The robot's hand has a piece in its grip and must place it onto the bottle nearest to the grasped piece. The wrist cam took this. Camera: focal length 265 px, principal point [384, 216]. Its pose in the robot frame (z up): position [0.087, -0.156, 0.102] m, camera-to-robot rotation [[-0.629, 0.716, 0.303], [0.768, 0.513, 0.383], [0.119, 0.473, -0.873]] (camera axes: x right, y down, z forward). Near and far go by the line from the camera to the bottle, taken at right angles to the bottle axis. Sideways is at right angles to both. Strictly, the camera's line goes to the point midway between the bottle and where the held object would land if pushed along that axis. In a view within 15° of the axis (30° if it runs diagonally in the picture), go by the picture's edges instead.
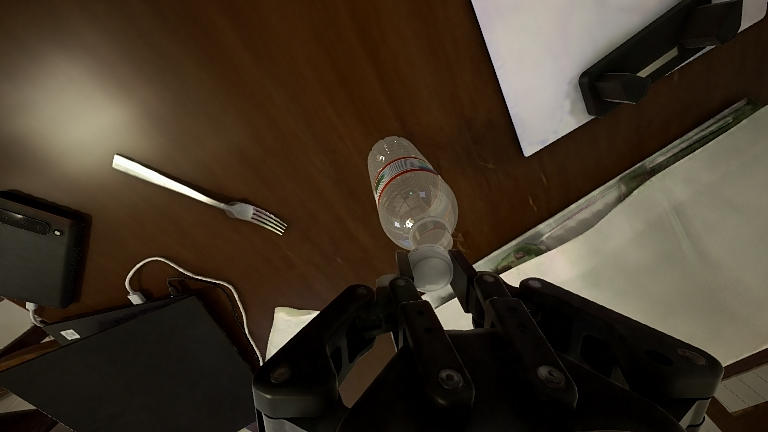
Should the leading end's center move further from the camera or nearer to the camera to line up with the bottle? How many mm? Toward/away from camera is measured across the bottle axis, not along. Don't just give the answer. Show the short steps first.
Leading end at [427, 263], bottle at [434, 245]
Gap along the axis ≈ 10.4 mm
Pushed straight on, it lands at [423, 254]
Its miss has a component of 3.5 px further from the camera
Scale that way ≈ 1.2 px/mm
Offset = 3.5 / 1.2 = 2.9 mm
Answer: 2.9 mm nearer

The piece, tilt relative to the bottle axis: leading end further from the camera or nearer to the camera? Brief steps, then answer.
If it were straight, the piece would be seen about 42° from end-on
It's seen about 33° from end-on
Its rear end leans 42 - 33 = 9° nearer to the camera, so its leading end points further from the camera
Answer: further

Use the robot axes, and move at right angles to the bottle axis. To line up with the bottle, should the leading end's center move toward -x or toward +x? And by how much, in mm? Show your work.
Move to the right ≈ 9.2 mm, along [-0.90, 0.44, 0.00]
Move further from the camera ≈ -3.0 mm, along [0.44, 0.90, 0.00]
x: 9.2 × -0.9 + -3.0 × 0.44 = -9.6 mm
Answer: 9.6 mm -x

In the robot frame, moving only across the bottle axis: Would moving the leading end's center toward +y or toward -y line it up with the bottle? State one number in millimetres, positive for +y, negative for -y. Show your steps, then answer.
Move to the right ≈ 9.2 mm, along [-0.90, 0.44, 0.00]
Move further from the camera ≈ -3.0 mm, along [0.44, 0.90, 0.00]
y: 9.2 × 0.44 + -3.0 × 0.9 = 1.3 mm
Answer: +1.3

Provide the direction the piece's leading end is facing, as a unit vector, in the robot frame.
[0.04, 0.15, -0.99]

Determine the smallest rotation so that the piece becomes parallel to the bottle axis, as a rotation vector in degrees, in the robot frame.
[-9, 2, 0]

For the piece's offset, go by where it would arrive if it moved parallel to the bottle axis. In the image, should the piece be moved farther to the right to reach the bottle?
Yes

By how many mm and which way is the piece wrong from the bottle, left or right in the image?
9.2 mm left

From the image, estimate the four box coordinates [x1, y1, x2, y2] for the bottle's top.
[416, 229, 452, 260]

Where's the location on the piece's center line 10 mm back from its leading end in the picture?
[430, 272]

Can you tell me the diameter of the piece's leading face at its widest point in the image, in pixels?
46

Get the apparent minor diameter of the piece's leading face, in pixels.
39

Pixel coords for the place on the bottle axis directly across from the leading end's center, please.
[439, 254]

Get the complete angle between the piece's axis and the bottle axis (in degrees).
9
